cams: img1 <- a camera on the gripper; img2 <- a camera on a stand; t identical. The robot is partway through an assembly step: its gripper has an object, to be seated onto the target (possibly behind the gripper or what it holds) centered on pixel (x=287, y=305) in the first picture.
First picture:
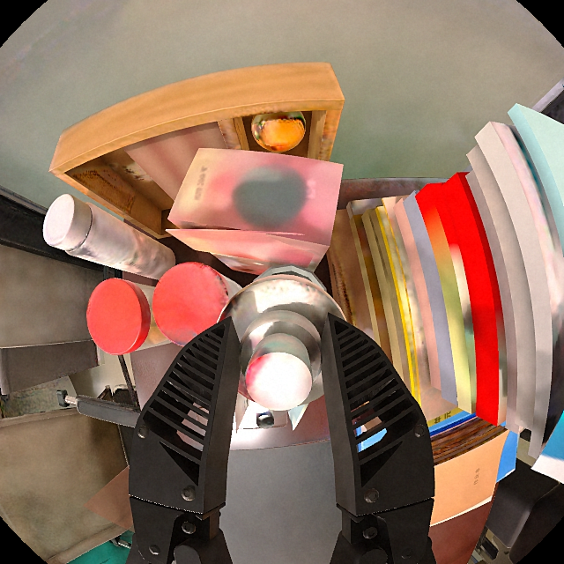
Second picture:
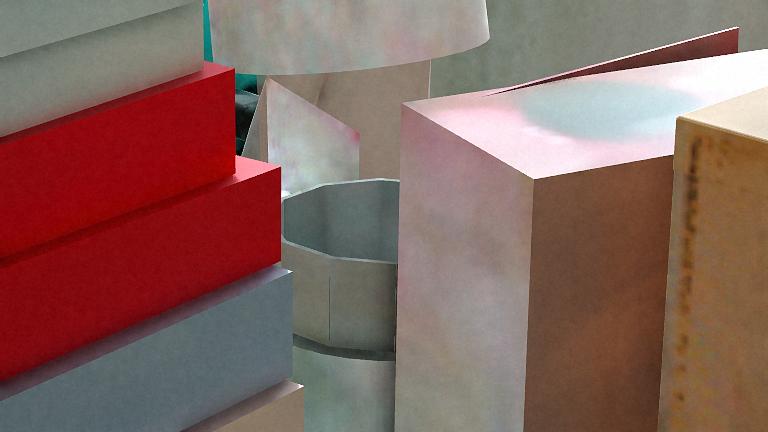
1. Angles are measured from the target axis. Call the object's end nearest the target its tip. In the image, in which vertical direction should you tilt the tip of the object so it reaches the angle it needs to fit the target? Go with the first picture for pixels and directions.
Down
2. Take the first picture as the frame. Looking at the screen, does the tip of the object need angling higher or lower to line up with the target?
Lower
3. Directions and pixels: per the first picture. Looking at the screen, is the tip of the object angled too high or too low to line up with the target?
Too high
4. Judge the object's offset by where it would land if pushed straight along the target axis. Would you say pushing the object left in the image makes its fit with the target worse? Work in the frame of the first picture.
Yes
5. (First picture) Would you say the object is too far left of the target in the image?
Yes
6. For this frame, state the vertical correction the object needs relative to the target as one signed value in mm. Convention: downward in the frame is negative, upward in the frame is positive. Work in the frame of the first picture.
+16.0 mm
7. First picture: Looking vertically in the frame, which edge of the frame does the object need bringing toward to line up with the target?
The top edge
